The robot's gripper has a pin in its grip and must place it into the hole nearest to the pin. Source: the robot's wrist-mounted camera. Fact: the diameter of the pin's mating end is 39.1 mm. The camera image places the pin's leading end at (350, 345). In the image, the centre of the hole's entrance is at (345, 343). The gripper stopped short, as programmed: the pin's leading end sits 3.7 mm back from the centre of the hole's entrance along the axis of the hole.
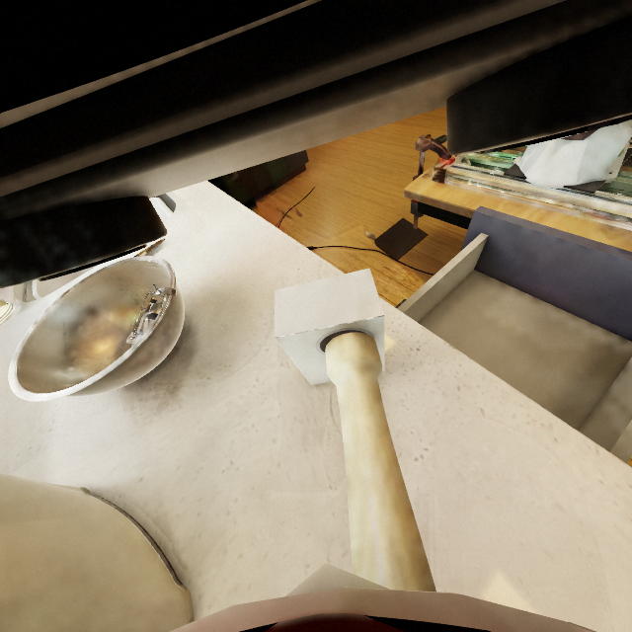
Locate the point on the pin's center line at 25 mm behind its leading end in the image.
(356, 376)
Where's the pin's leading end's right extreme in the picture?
(375, 341)
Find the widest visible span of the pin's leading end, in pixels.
50
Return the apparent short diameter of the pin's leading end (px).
27
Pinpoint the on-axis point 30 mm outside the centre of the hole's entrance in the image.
(351, 380)
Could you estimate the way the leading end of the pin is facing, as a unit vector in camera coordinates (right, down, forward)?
[-0.06, -0.76, 0.65]
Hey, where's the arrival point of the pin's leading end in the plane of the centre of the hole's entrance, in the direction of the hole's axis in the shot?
(349, 341)
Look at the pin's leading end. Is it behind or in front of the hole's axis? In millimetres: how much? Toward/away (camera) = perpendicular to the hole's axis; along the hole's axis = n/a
2.1 mm in front
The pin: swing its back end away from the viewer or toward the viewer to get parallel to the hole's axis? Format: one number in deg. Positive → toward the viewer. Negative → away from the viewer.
-5
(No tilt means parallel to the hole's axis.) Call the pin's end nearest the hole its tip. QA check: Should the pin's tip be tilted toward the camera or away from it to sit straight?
The tip should be tilted 5° toward the camera.
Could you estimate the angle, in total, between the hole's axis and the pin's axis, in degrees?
5
